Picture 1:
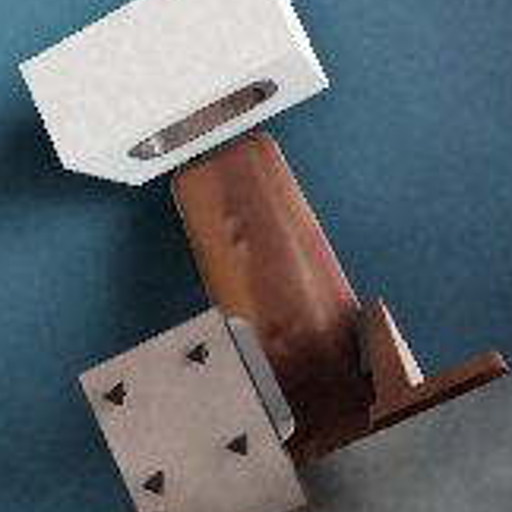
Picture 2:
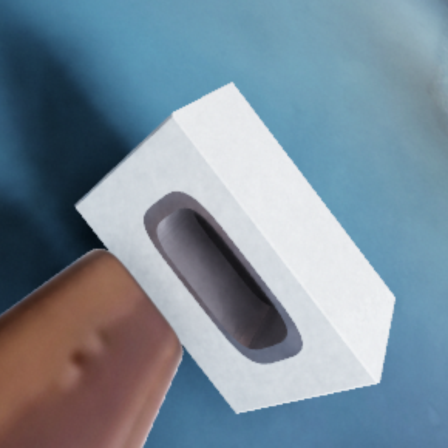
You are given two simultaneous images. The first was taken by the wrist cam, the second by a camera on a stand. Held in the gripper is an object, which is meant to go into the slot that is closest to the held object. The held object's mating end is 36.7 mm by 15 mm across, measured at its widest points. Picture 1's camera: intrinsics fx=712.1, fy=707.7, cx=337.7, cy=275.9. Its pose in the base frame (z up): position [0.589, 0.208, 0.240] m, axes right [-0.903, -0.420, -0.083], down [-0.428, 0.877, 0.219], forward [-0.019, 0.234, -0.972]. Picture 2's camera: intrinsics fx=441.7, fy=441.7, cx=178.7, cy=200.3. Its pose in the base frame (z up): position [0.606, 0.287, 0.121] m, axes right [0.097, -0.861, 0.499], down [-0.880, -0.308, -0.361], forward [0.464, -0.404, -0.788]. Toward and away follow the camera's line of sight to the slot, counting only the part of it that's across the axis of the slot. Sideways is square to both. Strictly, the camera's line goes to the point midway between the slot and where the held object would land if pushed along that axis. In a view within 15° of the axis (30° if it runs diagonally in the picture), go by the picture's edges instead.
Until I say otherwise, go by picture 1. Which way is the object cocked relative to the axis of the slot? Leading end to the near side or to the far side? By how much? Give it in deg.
12 degrees to the far side

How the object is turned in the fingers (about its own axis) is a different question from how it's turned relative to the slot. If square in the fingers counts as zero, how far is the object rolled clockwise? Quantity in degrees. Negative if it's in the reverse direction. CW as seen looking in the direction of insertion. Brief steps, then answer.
Across its leading end, its midline runs from (175, 178) to (264, 131)
Square in the fingers, that would run from (176, 178) to (264, 130)
So it's rolled about 2° clockwise
So: 2

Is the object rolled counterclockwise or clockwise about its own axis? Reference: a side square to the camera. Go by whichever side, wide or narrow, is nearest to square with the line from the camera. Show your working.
Across its leading end, its midline runs from (175, 178) to (264, 131)
Square to the camera, that would run from (171, 173) to (267, 136)
So it's rolled about 13° counterclockwise
So: counterclockwise

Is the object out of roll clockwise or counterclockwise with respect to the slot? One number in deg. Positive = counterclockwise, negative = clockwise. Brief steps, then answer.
Across its leading end, its midline runs from (175, 178) to (264, 131)
Matched to the slot, that would run from (176, 178) to (264, 130)
So it's rolled about 2° clockwise
So: -2

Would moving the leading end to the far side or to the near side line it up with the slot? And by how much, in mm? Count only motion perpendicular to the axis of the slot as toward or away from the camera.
25.5 mm to the near side

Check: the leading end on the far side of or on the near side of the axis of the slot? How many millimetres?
25.5 mm to the far side

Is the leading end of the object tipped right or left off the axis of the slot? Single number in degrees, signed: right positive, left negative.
2

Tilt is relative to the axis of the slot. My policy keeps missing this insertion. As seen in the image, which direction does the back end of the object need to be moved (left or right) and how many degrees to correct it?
Right, 2 degrees
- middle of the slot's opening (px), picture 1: (203, 121)
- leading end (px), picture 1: (219, 154)
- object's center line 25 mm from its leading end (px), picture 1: (248, 222)
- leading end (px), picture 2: (134, 302)
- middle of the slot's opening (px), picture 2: (219, 281)
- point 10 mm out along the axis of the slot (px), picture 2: (200, 307)
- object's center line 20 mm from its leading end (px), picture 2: (95, 351)
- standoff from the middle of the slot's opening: 3.2 mm
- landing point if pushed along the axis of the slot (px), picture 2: (141, 295)
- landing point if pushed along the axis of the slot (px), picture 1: (215, 145)
